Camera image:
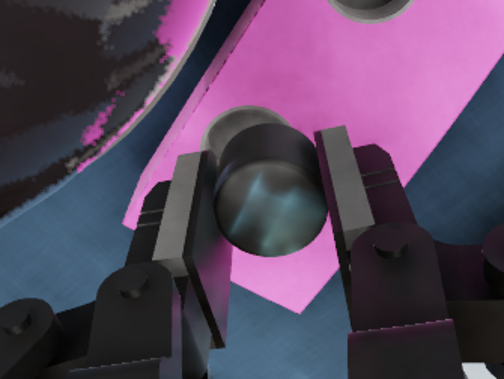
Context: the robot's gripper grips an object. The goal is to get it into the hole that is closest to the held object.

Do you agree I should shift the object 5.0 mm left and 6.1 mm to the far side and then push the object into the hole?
Yes. It's already straight, so go ahead.
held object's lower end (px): (270, 170)
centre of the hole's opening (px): (249, 151)
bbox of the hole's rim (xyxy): [204, 109, 295, 191]
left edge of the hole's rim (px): (203, 149)
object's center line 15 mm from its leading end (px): (270, 204)
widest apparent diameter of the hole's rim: 92 px
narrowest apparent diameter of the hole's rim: 82 px
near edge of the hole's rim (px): (250, 109)
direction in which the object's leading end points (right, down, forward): [-0.02, -0.25, 0.97]
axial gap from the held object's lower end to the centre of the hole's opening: 21.8 mm
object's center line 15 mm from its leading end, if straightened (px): (270, 204)
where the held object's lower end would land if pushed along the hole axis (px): (270, 130)
